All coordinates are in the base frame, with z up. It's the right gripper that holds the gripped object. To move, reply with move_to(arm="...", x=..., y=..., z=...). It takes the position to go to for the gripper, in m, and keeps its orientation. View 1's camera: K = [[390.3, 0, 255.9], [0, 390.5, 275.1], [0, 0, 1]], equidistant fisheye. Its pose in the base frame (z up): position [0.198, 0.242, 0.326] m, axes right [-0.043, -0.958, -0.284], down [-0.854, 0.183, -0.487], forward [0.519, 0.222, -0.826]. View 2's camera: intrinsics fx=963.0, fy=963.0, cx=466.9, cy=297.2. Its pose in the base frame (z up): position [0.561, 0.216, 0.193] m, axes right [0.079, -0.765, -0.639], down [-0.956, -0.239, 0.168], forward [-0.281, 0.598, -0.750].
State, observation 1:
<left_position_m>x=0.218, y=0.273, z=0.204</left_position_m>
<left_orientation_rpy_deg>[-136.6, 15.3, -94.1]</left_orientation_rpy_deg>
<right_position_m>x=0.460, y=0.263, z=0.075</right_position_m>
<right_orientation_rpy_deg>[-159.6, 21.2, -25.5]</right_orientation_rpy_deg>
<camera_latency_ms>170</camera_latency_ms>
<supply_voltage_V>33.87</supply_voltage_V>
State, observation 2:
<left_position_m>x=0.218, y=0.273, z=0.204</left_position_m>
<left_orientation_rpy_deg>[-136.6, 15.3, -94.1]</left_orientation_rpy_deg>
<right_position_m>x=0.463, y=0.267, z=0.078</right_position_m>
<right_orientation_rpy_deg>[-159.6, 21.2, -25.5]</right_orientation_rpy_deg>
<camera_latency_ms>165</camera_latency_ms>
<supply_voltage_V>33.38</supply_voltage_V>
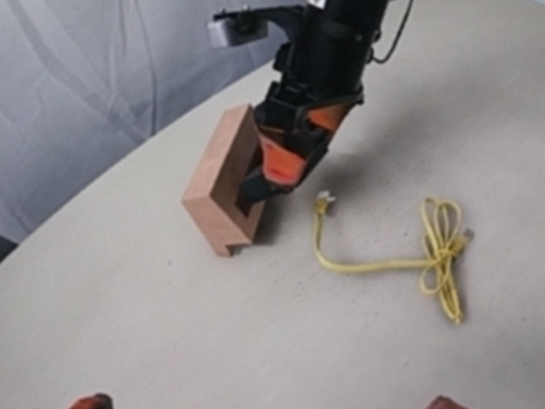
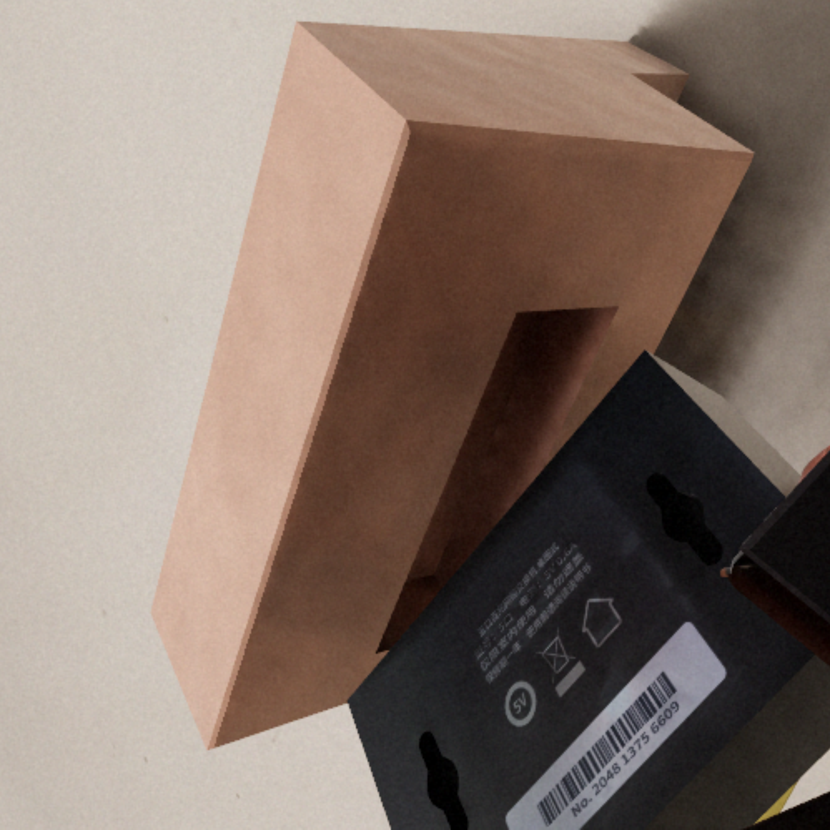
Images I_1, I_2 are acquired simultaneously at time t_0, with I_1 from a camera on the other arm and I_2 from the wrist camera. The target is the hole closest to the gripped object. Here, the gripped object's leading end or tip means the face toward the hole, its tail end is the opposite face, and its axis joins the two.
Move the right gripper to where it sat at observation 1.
move_to(arm="right", x=0.460, y=0.263, z=0.075)
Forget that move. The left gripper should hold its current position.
move_to(arm="left", x=0.218, y=0.273, z=0.204)
